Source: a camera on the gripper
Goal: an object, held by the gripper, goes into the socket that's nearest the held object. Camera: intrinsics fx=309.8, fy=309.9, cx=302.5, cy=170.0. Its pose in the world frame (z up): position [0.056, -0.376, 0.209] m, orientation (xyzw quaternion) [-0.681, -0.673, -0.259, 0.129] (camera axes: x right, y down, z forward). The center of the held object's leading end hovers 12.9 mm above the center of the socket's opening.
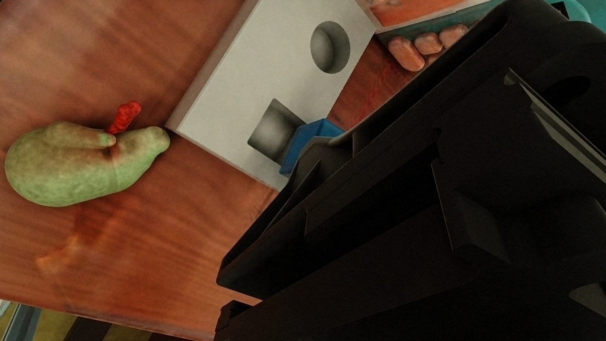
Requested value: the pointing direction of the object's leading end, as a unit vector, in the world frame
[0.21, 0.08, -0.98]
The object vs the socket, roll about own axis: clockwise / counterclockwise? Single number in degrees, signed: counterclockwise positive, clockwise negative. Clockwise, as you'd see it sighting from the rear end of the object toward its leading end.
4
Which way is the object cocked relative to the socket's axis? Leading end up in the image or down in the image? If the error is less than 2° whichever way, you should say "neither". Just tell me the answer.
down
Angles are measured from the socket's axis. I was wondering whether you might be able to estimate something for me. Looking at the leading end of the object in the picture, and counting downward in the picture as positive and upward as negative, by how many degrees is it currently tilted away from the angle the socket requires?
+11°
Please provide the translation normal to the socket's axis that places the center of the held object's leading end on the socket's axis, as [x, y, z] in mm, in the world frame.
[-14.9, -13.1, 0.0]
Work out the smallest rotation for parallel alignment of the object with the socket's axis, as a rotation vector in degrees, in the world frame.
[-4, 12, 0]
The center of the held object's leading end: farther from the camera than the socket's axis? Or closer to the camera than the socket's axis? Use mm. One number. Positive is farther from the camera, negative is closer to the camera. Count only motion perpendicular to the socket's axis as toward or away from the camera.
15.9
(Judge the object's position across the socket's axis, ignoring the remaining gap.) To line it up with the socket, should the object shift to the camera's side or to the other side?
the camera's side
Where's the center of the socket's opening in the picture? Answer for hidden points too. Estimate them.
[280, 134]
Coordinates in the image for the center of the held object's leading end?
[308, 161]
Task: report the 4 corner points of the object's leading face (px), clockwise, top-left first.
[297, 126], [337, 149], [319, 194], [277, 173]
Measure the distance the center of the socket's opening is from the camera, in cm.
19.0 cm
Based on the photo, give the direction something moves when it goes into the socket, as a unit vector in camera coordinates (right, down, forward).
[-0.53, -0.17, 0.83]
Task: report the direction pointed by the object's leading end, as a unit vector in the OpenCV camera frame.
[-0.45, 0.03, 0.89]
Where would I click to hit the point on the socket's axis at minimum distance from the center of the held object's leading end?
[290, 136]
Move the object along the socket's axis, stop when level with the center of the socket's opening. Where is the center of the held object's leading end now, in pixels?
[297, 158]
